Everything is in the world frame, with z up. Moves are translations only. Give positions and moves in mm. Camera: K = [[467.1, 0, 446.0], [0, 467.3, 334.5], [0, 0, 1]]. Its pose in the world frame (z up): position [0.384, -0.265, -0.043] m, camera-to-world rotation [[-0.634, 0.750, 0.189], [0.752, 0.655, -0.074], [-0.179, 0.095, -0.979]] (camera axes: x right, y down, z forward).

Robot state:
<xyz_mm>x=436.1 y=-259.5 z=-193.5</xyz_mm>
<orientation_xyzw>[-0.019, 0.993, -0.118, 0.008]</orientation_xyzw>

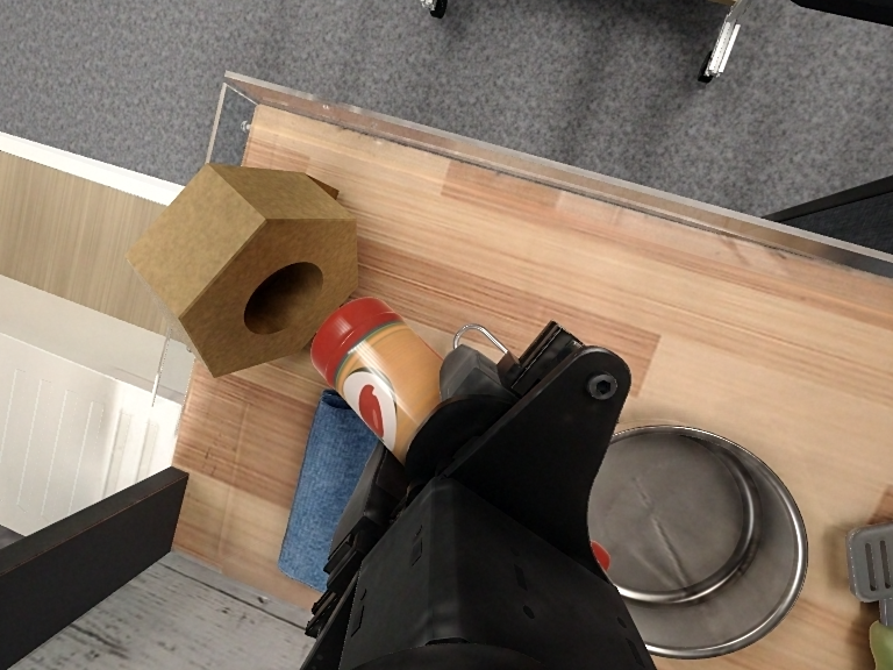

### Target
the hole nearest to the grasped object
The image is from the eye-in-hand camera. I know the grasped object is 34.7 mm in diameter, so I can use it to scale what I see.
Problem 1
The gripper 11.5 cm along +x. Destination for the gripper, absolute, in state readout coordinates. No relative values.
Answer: x=551.1 y=-259.5 z=-193.5
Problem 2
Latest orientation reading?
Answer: [-0.019, 0.993, -0.118, 0.008]
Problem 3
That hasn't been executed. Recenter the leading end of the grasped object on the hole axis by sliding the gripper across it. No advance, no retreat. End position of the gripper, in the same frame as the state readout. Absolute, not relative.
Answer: x=446.8 y=-257.9 z=-199.3
